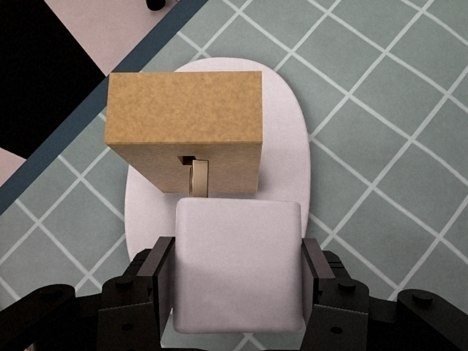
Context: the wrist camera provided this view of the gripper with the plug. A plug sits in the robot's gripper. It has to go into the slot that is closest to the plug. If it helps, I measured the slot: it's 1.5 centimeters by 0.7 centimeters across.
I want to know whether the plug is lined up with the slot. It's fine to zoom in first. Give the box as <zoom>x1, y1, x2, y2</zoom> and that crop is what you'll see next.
<zoom>100, 100, 300, 300</zoom>
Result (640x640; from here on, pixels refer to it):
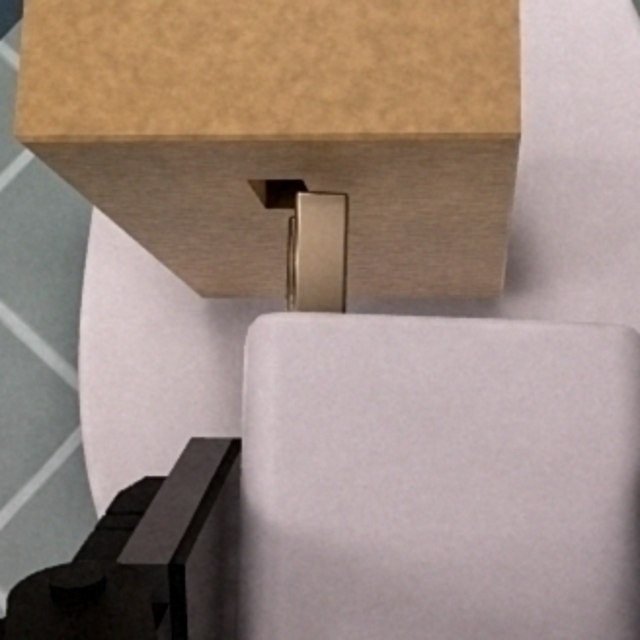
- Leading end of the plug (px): (317, 205)
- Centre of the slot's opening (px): (283, 194)
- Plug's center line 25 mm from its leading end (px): (311, 410)
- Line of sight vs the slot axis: 75°
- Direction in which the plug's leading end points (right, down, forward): [0.01, -0.98, 0.22]
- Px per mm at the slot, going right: 7.8
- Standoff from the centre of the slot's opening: 0.003 m
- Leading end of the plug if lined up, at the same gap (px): (282, 220)
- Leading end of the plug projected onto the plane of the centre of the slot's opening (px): (318, 178)
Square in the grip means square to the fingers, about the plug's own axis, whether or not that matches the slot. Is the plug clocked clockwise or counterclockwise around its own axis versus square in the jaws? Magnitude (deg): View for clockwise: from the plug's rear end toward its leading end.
11° clockwise
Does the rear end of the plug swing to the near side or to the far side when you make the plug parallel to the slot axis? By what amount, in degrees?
0°
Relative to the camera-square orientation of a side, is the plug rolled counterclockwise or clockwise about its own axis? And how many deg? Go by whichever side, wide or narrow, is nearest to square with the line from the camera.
4° clockwise
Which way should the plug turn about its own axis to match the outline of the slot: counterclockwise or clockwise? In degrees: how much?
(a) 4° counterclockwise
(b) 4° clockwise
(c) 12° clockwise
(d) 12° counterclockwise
d
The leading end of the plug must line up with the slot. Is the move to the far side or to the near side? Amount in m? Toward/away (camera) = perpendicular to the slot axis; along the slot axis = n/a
0.009 m to the far side
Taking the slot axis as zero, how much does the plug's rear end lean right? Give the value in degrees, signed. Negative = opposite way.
0
